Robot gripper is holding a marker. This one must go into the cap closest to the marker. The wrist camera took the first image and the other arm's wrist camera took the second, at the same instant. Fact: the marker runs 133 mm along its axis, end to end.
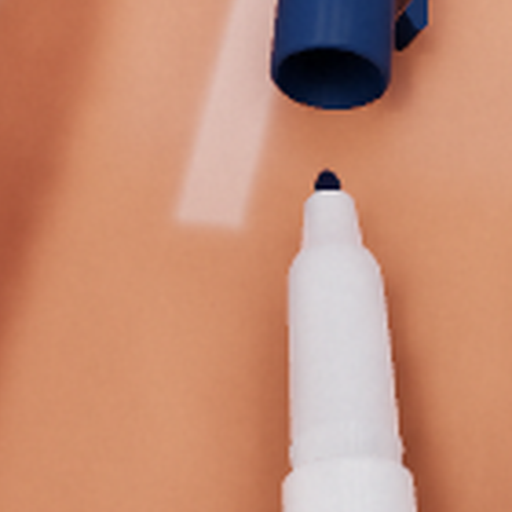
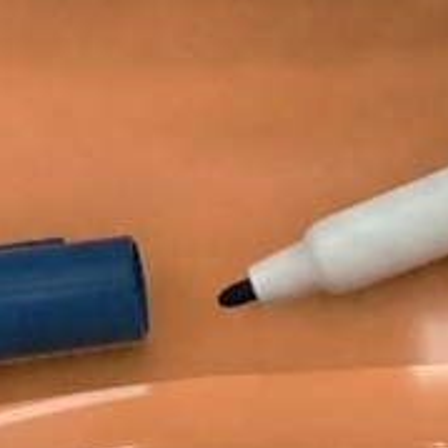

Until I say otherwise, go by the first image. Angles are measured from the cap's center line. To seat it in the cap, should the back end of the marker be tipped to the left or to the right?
left
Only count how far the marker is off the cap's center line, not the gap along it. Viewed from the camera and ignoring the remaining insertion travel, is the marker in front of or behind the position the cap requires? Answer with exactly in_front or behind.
behind
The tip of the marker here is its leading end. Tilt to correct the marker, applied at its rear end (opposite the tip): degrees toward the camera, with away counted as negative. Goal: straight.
-14°
